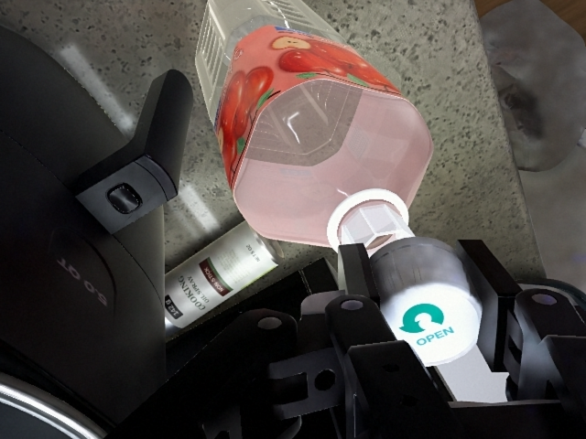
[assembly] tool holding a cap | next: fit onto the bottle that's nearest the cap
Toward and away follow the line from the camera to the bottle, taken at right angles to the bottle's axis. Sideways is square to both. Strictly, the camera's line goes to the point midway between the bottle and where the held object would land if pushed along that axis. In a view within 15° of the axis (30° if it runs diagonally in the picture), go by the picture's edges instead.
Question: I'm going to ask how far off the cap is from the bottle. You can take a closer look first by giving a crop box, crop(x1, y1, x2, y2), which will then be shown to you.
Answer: crop(270, 130, 510, 370)
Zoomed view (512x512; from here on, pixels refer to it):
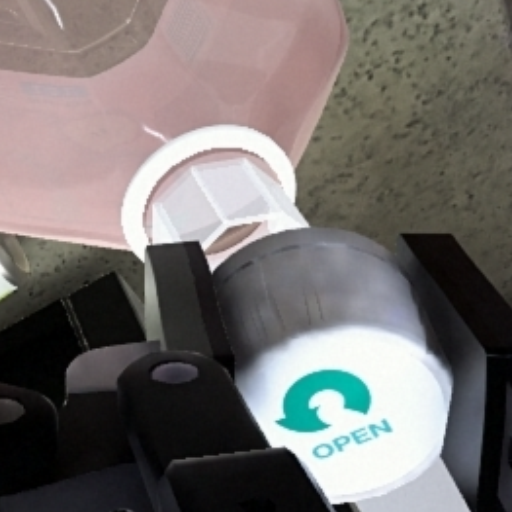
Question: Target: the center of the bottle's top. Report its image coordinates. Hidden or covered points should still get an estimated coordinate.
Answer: (250, 273)
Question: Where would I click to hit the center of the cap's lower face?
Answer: (303, 320)
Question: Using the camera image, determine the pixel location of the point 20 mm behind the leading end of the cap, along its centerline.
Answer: (332, 417)
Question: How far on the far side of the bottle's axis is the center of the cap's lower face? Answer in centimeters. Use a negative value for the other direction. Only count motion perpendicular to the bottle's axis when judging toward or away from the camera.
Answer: -1.52
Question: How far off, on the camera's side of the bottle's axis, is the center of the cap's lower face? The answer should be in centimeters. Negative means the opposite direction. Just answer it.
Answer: 1.52
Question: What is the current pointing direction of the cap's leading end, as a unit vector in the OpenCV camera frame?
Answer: [0.01, -0.51, 0.86]
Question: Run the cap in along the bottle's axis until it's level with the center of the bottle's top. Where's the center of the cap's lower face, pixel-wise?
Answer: (227, 205)
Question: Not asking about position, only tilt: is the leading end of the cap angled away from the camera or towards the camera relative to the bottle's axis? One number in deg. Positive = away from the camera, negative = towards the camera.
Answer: 9.4
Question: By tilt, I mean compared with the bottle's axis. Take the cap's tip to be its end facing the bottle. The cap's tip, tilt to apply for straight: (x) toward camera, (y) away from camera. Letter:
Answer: x
